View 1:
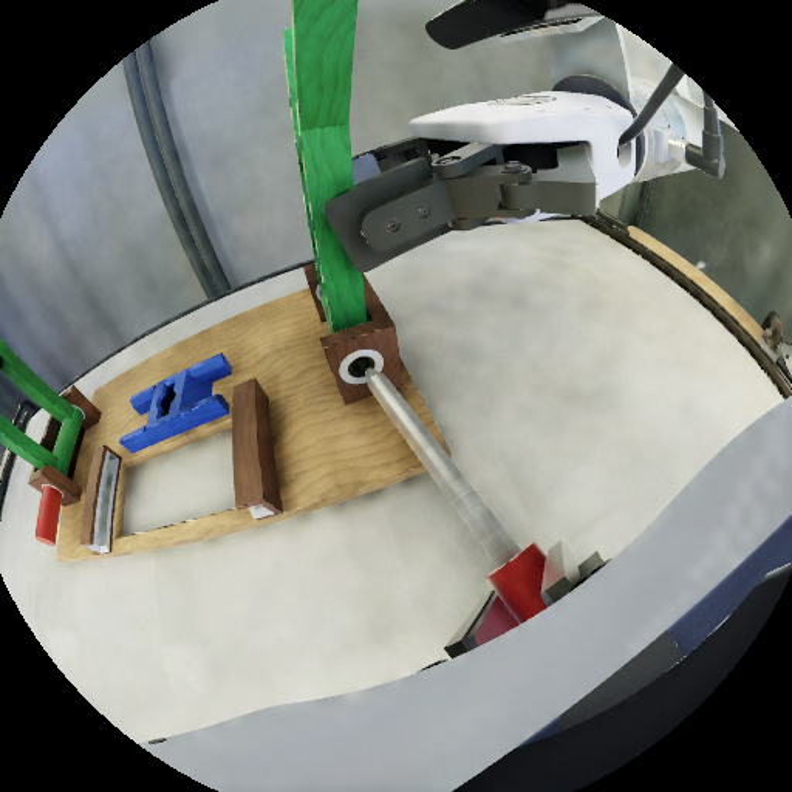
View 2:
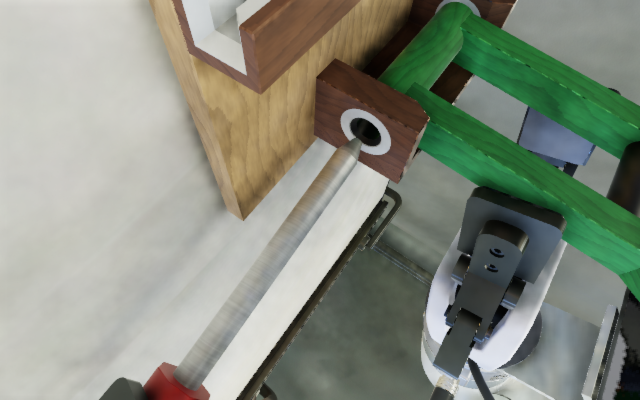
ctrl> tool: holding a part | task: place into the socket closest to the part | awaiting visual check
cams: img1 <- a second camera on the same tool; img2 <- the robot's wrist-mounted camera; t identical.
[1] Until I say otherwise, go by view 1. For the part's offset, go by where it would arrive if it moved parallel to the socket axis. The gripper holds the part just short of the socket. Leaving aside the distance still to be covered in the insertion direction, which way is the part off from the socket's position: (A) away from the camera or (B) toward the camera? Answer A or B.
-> A

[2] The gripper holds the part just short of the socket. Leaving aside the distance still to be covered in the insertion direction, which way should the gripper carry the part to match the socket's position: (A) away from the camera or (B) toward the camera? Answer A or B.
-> B

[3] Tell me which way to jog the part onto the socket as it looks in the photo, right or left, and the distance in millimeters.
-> Left, 2 millimeters

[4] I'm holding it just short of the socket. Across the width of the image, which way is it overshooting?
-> To the right.

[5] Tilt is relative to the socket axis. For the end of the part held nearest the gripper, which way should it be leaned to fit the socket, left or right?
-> left
